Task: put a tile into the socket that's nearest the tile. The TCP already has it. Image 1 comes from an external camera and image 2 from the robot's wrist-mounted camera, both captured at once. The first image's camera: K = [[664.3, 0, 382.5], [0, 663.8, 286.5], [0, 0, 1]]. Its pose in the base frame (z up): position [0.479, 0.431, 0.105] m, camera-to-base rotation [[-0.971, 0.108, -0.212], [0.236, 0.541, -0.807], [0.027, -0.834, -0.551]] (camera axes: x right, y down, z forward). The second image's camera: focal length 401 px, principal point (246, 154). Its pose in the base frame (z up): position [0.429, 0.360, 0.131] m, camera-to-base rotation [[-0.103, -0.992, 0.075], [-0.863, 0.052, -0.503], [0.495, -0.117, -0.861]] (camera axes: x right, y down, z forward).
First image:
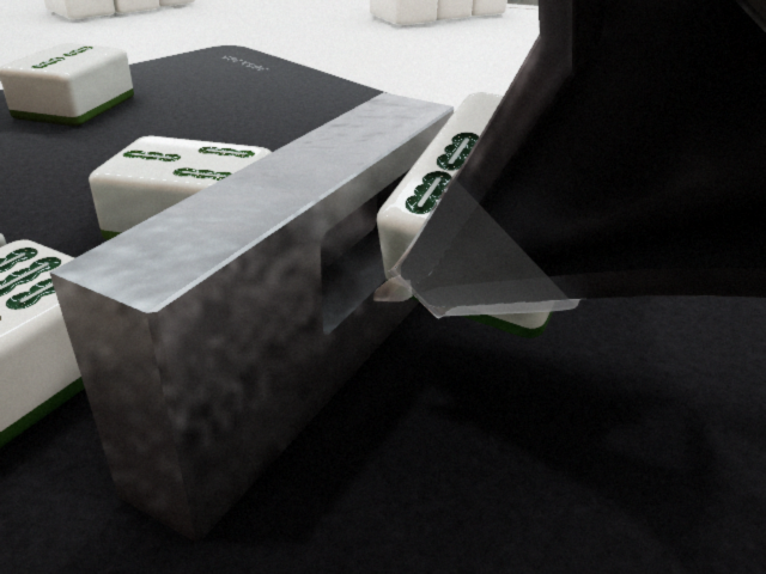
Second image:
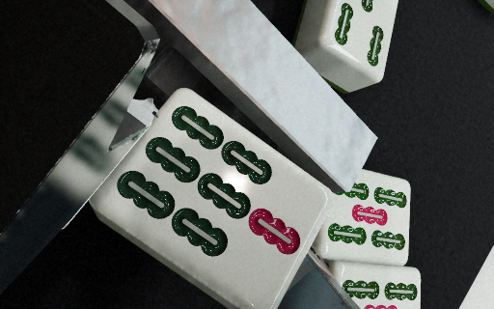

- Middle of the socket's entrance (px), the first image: (381, 239)
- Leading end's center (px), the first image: (427, 186)
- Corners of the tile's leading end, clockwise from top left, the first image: (469, 86), (470, 166), (383, 291), (370, 213)
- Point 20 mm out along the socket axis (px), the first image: (468, 265)
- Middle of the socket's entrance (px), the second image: (219, 119)
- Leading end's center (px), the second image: (250, 151)
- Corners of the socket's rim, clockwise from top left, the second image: (169, 42), (301, 167), (256, 174), (142, 73)
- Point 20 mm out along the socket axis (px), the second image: (176, 176)
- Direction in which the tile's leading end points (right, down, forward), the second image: [0.52, -0.76, 0.39]
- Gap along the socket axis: 6 mm
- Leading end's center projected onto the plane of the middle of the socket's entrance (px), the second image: (261, 134)
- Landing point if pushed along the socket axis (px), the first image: (402, 180)
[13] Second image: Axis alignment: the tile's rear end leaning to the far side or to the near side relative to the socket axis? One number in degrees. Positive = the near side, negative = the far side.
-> -1
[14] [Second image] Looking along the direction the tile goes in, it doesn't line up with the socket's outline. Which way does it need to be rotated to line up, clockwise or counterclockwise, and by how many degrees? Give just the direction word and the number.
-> clockwise 16
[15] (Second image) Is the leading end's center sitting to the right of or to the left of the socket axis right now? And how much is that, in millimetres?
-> 11 mm right
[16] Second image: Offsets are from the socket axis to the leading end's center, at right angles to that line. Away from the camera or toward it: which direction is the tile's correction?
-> Away from the camera.
